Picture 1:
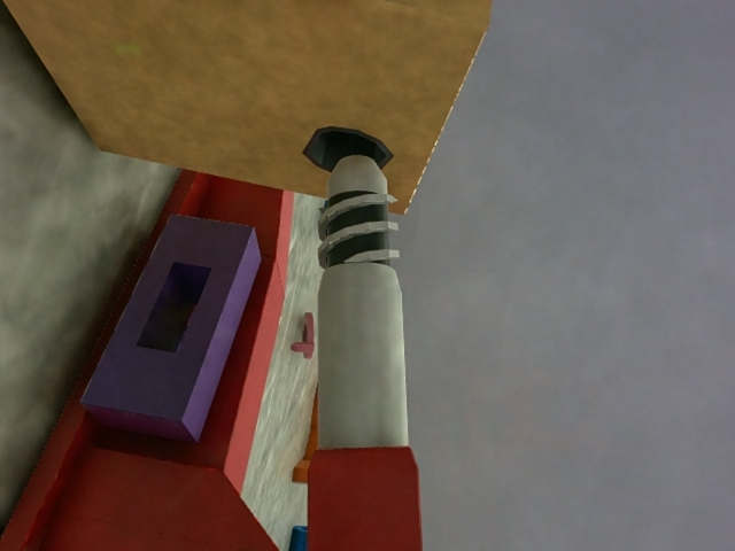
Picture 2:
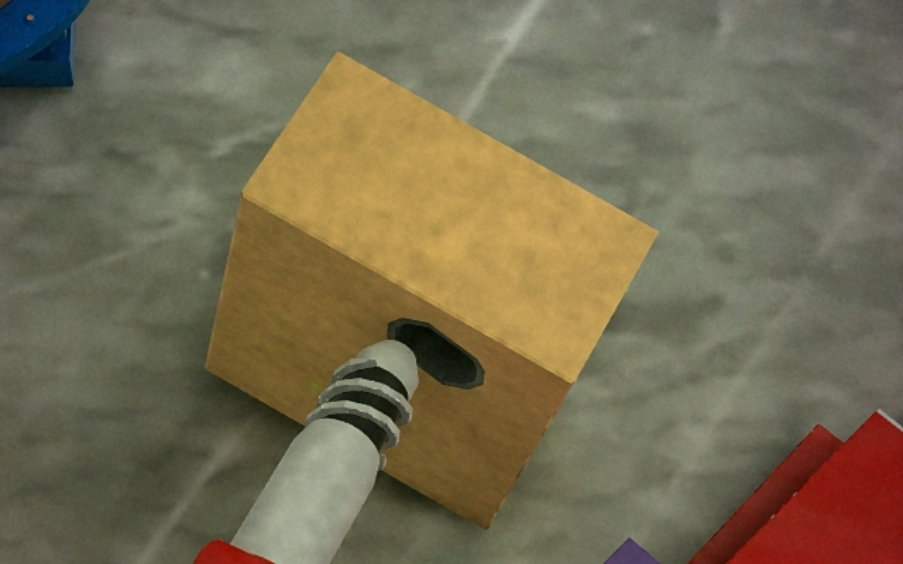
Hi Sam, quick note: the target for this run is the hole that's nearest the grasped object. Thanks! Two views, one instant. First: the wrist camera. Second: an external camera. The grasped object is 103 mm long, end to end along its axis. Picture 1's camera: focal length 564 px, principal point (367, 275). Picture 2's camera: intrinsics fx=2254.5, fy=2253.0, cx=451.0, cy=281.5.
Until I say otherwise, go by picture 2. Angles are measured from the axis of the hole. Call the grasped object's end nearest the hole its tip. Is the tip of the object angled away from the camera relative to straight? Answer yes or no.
yes

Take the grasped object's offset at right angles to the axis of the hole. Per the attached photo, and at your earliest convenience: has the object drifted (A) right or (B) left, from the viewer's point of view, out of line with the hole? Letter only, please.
B

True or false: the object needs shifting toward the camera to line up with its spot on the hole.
False
